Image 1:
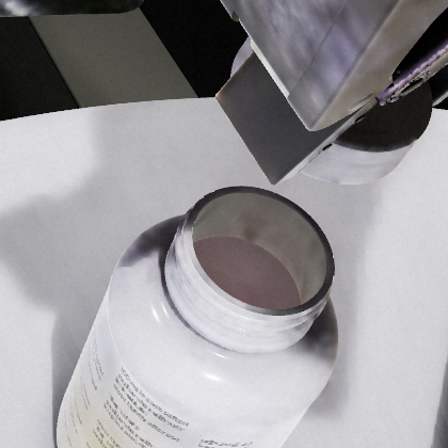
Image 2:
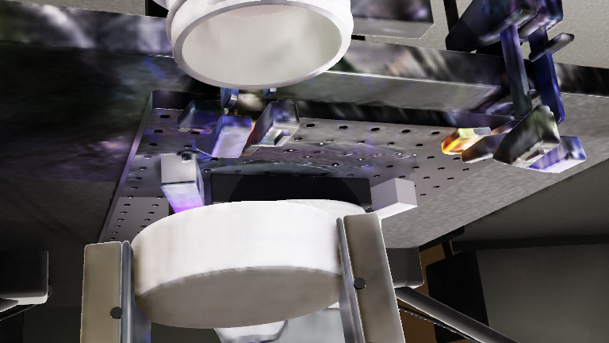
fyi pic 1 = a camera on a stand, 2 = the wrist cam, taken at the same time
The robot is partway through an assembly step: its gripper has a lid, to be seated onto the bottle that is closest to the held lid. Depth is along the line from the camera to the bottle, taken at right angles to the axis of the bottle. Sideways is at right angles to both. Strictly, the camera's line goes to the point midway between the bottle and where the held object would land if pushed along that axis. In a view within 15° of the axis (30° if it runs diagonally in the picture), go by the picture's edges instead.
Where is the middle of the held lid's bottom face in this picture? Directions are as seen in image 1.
(320, 103)

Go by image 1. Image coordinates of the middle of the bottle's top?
(260, 247)

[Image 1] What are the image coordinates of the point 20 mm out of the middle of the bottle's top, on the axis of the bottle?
(290, 192)

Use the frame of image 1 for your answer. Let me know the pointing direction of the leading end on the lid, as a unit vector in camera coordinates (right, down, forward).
[-0.32, 0.62, 0.72]

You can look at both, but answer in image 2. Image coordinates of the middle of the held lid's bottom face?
(239, 243)

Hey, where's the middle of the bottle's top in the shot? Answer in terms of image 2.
(262, 50)

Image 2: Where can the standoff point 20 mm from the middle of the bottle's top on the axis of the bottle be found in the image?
(272, 144)

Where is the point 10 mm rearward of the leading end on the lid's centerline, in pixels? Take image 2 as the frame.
(243, 295)

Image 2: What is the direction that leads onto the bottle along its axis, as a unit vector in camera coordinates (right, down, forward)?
[-0.11, -0.94, 0.33]

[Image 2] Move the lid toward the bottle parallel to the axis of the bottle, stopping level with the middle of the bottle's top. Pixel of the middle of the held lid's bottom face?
(224, 71)

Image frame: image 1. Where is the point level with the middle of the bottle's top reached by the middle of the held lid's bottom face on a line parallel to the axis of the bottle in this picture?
(264, 209)

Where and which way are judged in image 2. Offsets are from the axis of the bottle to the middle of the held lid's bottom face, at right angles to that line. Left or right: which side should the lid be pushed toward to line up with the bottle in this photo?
right

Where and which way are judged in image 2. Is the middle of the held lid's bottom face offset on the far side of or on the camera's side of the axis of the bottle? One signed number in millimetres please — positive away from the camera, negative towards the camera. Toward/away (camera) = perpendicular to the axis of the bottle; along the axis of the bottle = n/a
8

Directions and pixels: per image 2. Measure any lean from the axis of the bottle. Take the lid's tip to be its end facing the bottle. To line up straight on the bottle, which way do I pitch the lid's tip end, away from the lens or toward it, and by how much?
Toward the lens, 6°
